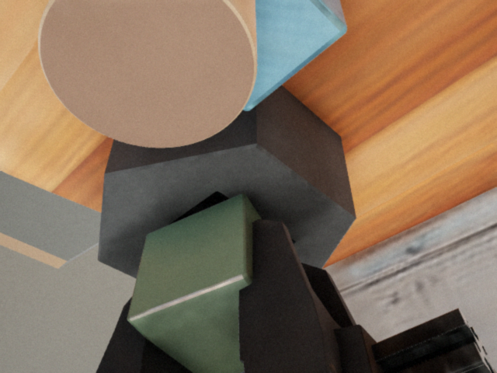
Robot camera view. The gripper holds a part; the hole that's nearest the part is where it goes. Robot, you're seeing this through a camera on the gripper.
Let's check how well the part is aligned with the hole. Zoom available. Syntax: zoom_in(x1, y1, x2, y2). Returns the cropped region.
zoom_in(60, 73, 360, 373)
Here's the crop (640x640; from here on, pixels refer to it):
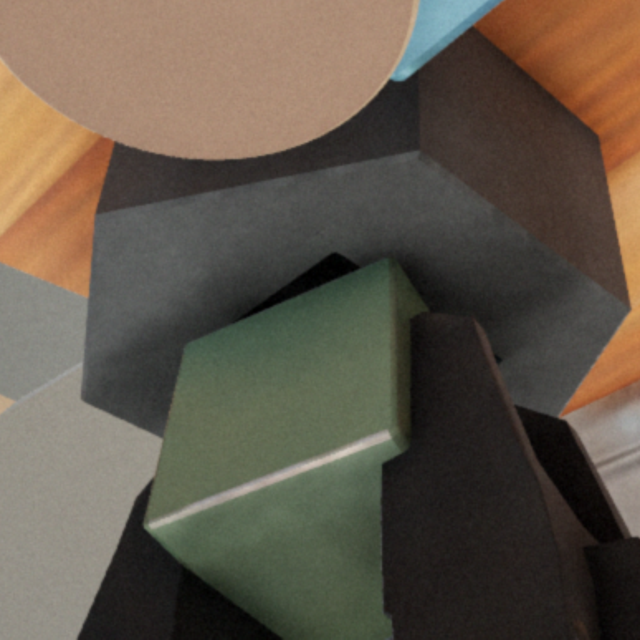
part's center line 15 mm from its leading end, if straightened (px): (340, 483)
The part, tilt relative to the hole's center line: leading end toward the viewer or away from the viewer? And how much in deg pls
12° away
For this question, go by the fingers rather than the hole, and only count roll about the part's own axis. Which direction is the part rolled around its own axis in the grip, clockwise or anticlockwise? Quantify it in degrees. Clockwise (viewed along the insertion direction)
8° clockwise
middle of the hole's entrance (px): (341, 360)
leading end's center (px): (345, 377)
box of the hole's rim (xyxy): [178, 250, 504, 447]
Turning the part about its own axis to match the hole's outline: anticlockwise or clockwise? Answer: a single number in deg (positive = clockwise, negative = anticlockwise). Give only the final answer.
-18
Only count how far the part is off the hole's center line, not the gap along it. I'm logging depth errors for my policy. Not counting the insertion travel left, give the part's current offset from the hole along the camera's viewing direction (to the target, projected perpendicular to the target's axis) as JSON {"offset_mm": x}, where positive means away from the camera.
{"offset_mm": -2.5}
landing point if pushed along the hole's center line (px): (346, 349)
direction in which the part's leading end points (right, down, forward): [-0.02, -0.58, 0.81]
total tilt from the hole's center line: 12°
